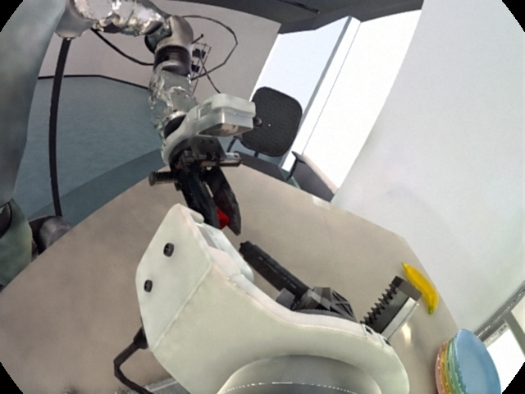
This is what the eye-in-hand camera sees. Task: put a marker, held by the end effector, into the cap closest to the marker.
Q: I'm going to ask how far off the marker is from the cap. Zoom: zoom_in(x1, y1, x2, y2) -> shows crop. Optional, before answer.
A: zoom_in(180, 190, 280, 290)
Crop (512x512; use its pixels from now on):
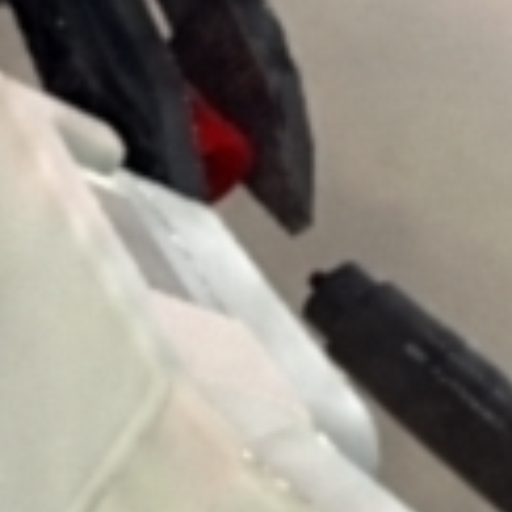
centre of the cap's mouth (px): (212, 175)
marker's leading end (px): (310, 274)
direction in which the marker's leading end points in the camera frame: [-0.72, -0.52, 0.46]
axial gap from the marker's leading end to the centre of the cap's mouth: 29.2 mm
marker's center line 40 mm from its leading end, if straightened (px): (466, 434)
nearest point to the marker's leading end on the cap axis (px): (308, 279)
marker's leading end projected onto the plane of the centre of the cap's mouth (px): (215, 170)
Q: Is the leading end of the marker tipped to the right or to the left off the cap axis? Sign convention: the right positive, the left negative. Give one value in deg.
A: -4
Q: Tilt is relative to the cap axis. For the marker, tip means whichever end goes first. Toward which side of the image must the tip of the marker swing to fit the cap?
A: Right
